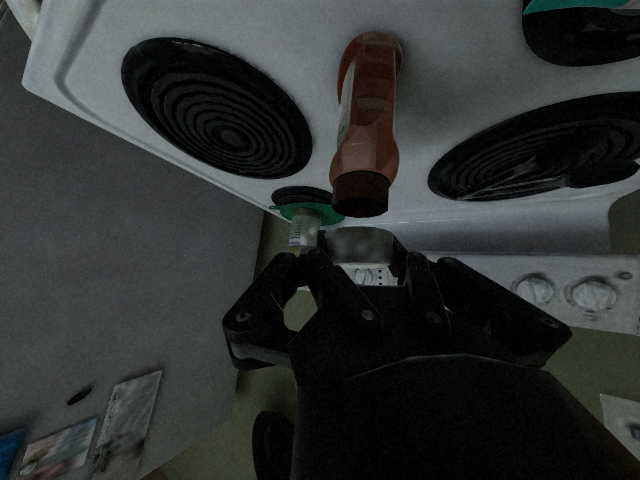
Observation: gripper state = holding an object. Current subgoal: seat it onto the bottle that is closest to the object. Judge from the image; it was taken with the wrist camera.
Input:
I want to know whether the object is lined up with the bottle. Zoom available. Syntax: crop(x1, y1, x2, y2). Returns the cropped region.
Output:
crop(290, 150, 430, 290)
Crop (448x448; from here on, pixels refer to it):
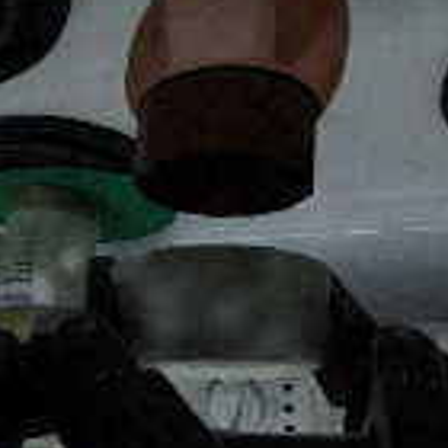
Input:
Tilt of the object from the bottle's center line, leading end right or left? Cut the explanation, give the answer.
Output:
left
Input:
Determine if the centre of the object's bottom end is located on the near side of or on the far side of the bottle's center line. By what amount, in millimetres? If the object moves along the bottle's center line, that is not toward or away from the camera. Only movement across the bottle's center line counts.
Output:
Can't tell exactly from this view: somewhere between 10.0 mm to the near side and 0.0 mm. A closer look or another angle would help.
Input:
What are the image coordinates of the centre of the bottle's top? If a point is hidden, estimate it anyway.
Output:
(221, 188)
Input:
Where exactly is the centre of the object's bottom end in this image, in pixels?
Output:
(215, 275)
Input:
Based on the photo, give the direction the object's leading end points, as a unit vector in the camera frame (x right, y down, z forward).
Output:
[0.05, -0.97, 0.23]
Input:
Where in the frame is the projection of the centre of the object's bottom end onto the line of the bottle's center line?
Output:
(216, 278)
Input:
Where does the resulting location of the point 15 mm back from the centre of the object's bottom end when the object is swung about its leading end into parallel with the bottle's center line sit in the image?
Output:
(212, 334)
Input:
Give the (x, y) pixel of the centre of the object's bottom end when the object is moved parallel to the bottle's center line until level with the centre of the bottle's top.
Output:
(221, 184)
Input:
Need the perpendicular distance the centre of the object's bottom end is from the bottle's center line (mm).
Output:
3.0 mm
